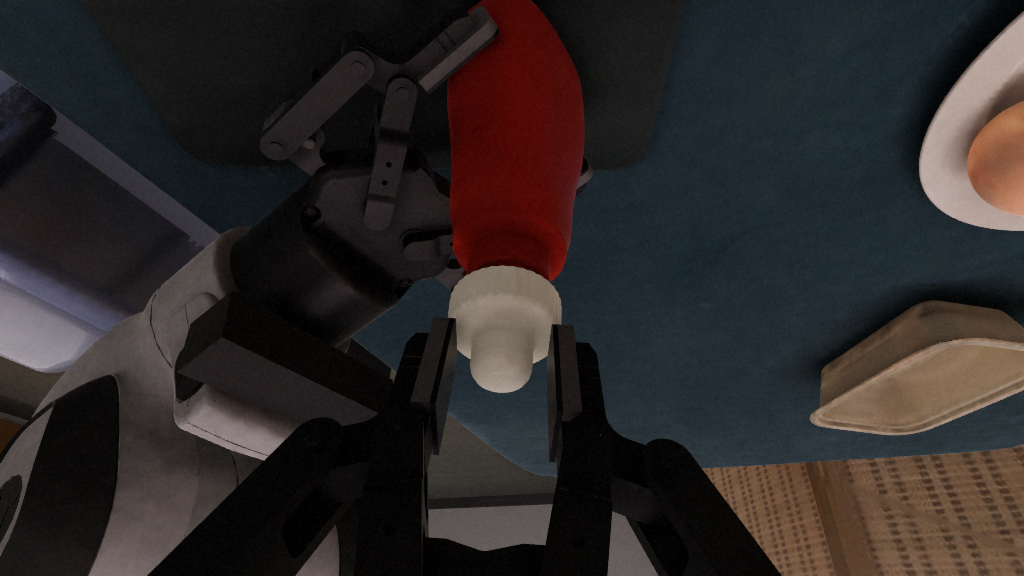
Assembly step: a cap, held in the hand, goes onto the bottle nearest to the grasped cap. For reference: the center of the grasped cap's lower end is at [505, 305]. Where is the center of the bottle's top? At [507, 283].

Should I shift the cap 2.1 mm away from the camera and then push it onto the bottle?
Not yet. That move goes the wrong way. Swing the cap's tail end 9° away from the camera, pivoting on its leading end. Shift the cap 2.1 mm towards the camera. Then slide it straight on.
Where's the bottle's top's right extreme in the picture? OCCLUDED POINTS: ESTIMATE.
[550, 286]
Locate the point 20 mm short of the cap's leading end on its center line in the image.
[502, 351]
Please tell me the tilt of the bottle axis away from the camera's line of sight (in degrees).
54
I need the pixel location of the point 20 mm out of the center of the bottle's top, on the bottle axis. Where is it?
[503, 332]
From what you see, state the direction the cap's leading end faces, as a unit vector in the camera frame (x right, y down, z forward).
[0.04, -0.71, 0.70]
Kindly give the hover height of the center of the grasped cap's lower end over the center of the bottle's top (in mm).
8.0
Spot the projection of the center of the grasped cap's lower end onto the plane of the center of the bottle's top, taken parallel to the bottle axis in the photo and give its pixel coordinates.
[507, 287]
